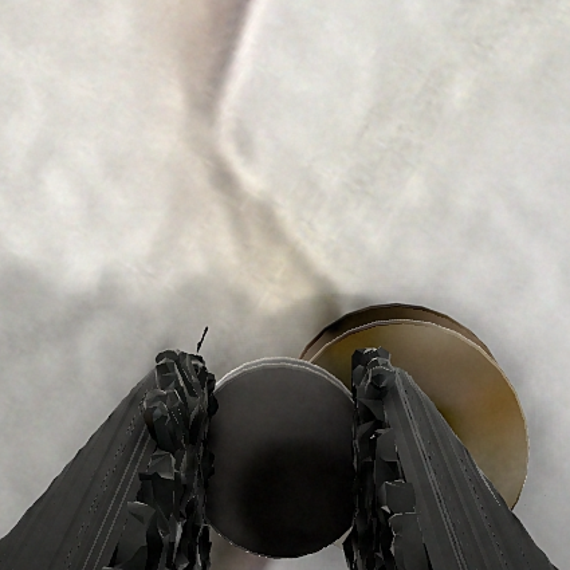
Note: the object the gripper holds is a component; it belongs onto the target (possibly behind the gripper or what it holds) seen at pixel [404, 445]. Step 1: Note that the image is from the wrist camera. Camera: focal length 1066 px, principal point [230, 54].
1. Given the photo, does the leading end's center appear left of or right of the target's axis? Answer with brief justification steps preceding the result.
Leading end at [280, 449], target at [404, 445]
Gap along the axis ≈ 3.0 mm
Pushed straight on, it lands at [281, 438]
Its miss has a component of 121.9 px left
Scale that way ≈ 10.46 px/mm
Offset = 121.9 / 10.46 = 11.7 mm
So: Left
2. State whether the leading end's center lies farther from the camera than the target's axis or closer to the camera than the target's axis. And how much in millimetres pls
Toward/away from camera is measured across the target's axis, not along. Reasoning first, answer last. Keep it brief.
Leading end at [280, 449], target at [404, 445]
Gap along the axis ≈ 3.0 mm
Pushed straight on, it lands at [281, 438]
Its miss has a component of 14.1 px closer to the camera
Scale that way ≈ 10.53 px/mm
Offset = 14.1 / 10.53 = 1.3 mm
So: 1.3 mm closer
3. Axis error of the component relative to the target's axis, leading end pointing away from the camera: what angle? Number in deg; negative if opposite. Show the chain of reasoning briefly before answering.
Leading end at [280, 449]
10 mm back along its center line: [278, 480]
If it were straight, that would be at [276, 490]
The difference has a component of 9.9 px closer to the camera
At about 12.0 px/mm, that's 9.9 / 12.0 = 0.8 mm
Its tail end leans asin(0.8 / 10) = 5° that way, so its leading end points farther from the camera
So: 5
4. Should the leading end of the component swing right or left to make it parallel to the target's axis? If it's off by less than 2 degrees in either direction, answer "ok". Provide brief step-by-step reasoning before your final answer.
Leading end at [280, 449]
10 mm back along its center line: [278, 480]
If it were straight, that would be at [276, 490]
The difference has a component of 2.5 px right
At about 11.86 px/mm, that's 2.5 / 11.86 = 0.2 mm
Its tail end leans asin(0.2 / 10) = 1° that way, so its leading end points left
So: ok
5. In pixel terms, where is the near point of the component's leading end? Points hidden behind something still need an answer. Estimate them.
[272, 356]
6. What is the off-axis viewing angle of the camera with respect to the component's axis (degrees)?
14
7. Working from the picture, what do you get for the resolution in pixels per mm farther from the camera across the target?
10.6
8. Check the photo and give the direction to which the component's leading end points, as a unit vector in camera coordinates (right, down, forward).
[0.06, 0.11, 0.99]
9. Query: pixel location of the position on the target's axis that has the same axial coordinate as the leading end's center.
[406, 456]
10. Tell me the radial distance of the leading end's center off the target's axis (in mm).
11.7
